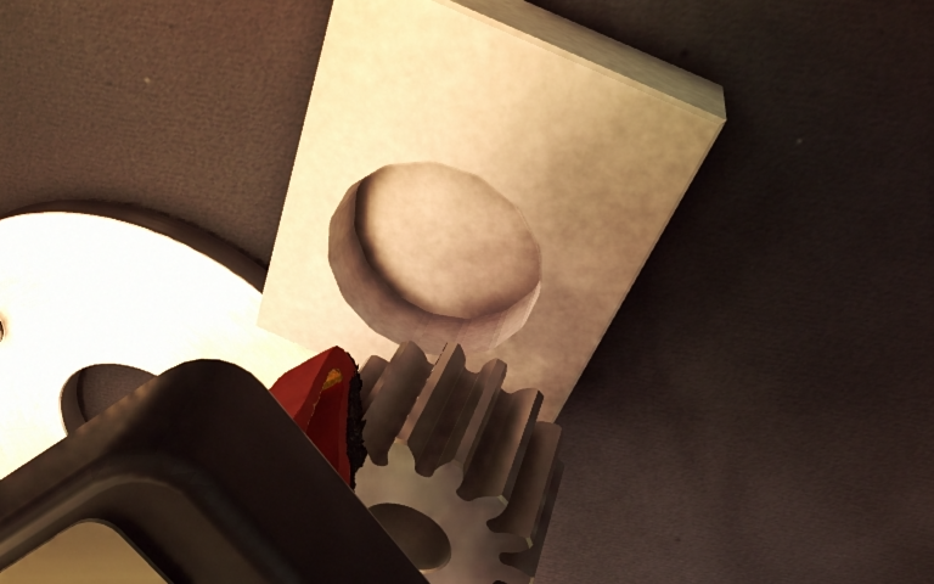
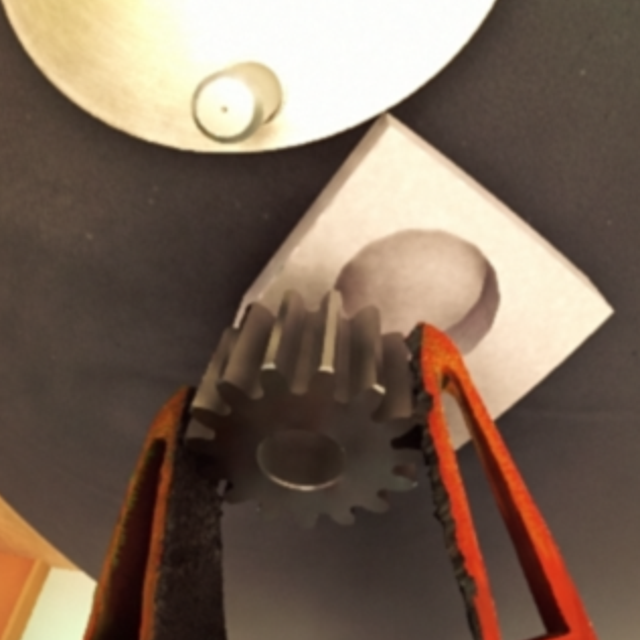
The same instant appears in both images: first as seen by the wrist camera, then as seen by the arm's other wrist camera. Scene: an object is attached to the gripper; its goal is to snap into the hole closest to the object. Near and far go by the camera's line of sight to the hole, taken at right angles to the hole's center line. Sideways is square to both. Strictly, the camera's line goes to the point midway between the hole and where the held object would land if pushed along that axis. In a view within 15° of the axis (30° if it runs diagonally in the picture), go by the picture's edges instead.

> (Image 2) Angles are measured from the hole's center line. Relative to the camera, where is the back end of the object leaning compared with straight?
Toward the camera
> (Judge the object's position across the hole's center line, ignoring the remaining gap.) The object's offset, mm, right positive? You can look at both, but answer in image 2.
-24.2 mm
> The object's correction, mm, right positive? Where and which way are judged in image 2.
24.2 mm
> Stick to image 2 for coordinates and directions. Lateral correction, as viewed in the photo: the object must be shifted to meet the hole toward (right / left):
Right
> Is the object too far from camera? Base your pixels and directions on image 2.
Yes
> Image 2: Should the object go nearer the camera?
Yes
